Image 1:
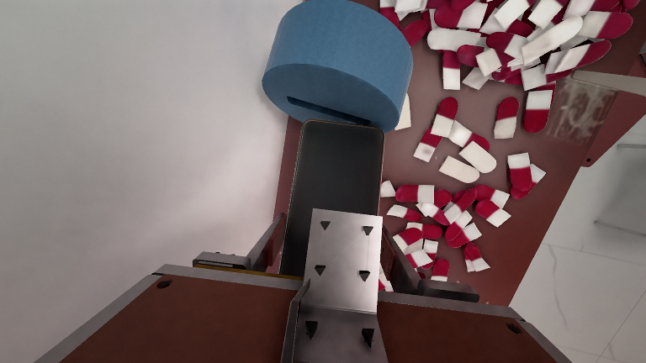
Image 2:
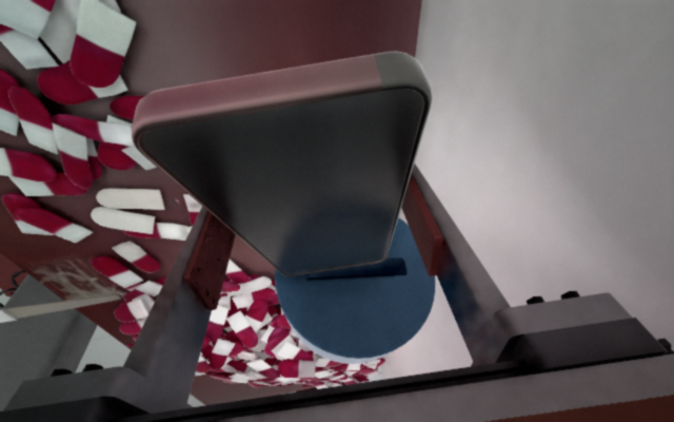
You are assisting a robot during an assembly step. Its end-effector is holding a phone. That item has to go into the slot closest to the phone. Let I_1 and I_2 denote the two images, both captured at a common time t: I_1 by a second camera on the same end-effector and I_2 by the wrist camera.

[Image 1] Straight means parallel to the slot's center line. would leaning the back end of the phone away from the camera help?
yes

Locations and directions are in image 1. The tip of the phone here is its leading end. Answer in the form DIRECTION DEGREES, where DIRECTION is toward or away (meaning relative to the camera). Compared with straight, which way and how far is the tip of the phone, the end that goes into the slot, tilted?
away 7

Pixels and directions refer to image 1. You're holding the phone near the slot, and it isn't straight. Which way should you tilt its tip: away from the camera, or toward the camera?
toward

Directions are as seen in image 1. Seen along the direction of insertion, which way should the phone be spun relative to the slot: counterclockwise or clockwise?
It should be spun clockwise.

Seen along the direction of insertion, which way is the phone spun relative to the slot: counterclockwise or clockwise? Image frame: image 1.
It's spun counterclockwise.

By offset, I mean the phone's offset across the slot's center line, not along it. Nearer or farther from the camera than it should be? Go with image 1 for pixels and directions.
farther

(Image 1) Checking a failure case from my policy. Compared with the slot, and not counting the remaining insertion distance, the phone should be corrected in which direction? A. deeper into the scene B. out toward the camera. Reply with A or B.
B

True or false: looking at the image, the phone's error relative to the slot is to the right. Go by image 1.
True

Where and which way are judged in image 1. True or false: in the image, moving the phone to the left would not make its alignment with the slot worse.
True

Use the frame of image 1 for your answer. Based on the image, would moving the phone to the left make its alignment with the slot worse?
No

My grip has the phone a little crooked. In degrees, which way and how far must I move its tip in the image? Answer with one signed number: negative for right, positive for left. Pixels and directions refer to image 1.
-8°

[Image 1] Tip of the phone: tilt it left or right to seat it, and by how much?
Right by 8°

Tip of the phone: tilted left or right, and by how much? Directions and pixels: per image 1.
Left by 8°
